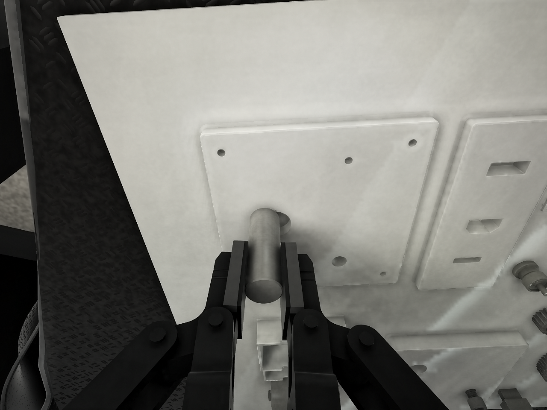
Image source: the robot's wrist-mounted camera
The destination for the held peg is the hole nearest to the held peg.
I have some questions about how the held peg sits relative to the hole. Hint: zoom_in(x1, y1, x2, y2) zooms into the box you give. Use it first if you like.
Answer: zoom_in(180, 170, 340, 330)
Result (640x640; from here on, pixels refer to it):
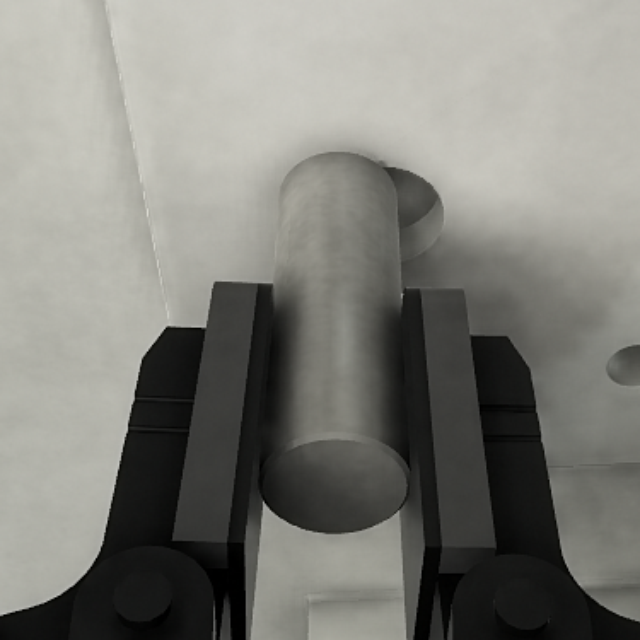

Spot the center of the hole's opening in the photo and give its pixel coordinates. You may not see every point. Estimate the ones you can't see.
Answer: [382, 217]

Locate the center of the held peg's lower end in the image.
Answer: [338, 197]

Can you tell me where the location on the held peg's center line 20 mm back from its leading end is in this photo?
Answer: [336, 296]

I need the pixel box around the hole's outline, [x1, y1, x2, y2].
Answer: [320, 168, 443, 264]

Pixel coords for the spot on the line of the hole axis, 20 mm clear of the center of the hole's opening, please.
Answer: [385, 317]

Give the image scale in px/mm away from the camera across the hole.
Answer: 5.6

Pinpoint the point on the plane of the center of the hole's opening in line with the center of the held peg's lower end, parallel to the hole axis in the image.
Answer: [338, 193]

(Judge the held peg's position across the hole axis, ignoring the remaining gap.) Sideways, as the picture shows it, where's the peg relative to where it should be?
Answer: Too far left

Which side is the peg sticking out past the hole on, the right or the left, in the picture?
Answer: left

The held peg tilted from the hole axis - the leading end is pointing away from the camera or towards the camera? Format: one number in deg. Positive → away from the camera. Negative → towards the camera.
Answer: 0

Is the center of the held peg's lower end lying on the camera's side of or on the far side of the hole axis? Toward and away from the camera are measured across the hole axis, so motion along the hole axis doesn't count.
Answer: Camera's side

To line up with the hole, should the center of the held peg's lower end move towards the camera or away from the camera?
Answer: Away
